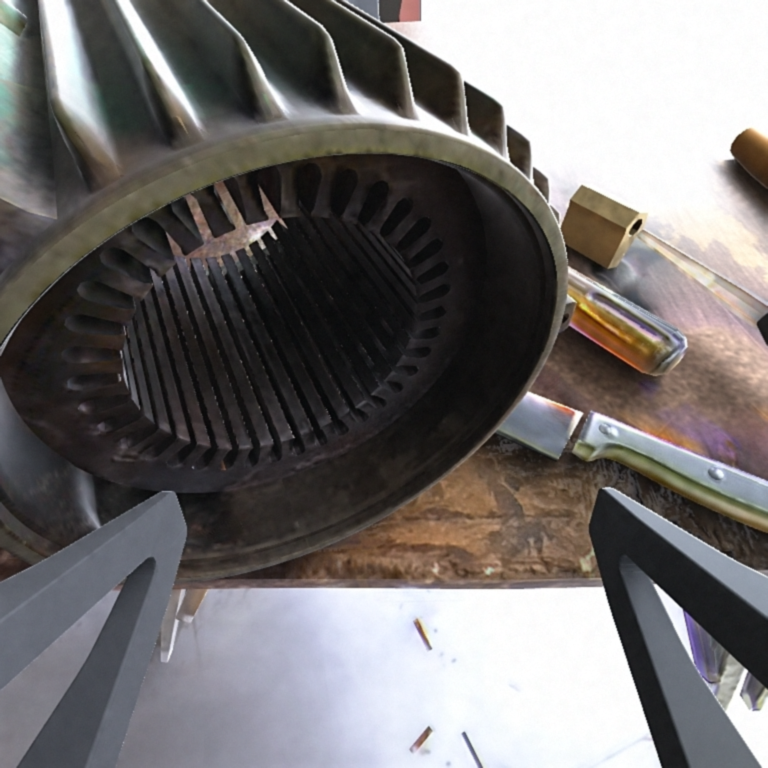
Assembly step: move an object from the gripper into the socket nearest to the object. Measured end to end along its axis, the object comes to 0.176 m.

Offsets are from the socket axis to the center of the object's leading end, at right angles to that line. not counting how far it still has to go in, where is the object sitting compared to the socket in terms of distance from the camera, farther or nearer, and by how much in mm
farther, 4 mm
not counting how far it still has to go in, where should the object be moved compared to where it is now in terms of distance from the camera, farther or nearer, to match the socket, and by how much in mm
nearer, 4 mm
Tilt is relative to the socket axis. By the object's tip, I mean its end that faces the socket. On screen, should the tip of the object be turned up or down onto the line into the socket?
down
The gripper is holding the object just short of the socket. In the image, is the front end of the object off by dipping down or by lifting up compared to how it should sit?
up
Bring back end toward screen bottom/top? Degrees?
Toward screen top, 6°
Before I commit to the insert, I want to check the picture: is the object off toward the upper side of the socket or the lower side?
It's off toward the lower side in the picture.
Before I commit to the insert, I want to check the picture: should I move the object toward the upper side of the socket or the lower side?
Move it toward the upper side in the picture.
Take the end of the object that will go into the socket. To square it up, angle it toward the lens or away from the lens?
Toward the lens
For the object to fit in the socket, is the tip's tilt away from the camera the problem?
Yes
